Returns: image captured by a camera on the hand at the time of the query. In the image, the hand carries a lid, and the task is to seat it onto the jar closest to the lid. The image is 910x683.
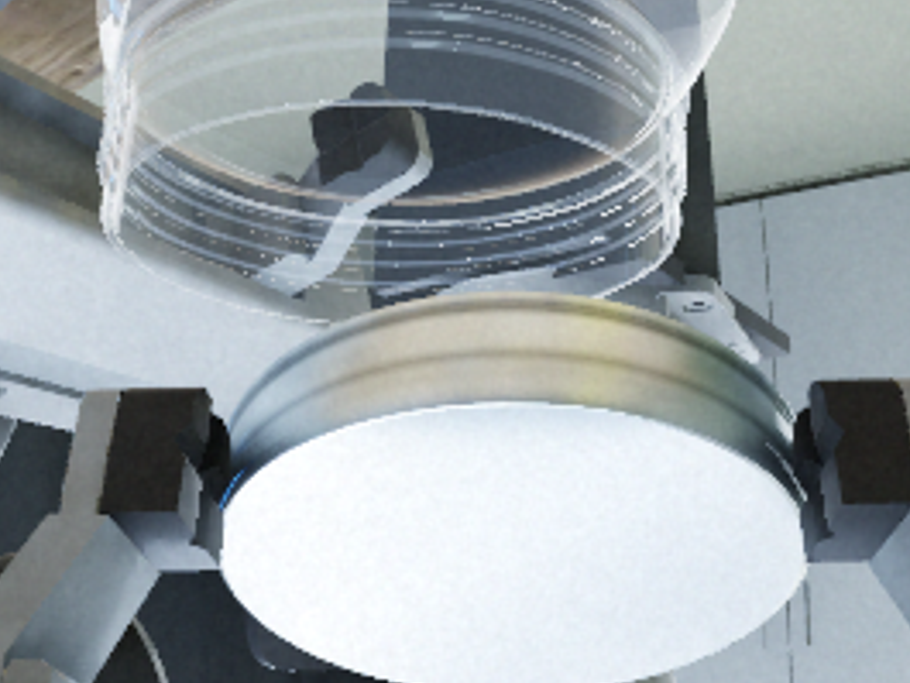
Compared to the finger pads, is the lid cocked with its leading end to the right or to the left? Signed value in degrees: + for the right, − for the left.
0
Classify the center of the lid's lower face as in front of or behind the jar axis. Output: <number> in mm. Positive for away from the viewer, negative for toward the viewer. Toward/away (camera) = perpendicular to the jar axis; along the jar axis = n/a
21.0
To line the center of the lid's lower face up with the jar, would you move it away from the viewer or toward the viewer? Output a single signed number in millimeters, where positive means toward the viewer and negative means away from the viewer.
21.0
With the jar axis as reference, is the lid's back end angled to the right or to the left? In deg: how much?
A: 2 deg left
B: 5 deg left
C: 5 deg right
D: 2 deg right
A
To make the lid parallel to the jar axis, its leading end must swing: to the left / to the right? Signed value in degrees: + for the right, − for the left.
-2
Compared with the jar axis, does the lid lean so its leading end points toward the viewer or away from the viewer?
away
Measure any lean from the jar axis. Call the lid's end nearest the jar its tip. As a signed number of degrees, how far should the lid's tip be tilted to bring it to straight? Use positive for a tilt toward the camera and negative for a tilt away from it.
+25°
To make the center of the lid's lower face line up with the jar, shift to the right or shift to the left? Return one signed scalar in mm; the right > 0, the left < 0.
-16.9
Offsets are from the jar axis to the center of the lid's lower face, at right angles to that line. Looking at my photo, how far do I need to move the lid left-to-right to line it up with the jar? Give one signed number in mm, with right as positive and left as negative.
-16.9 mm
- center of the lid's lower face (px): [512, 491]
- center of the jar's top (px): [390, 242]
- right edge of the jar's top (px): [678, 246]
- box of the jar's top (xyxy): [104, 100, 682, 327]
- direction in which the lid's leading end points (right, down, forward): [-0.04, -0.80, 0.60]
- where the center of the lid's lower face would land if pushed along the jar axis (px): [510, 294]
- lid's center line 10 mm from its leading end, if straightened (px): [513, 560]
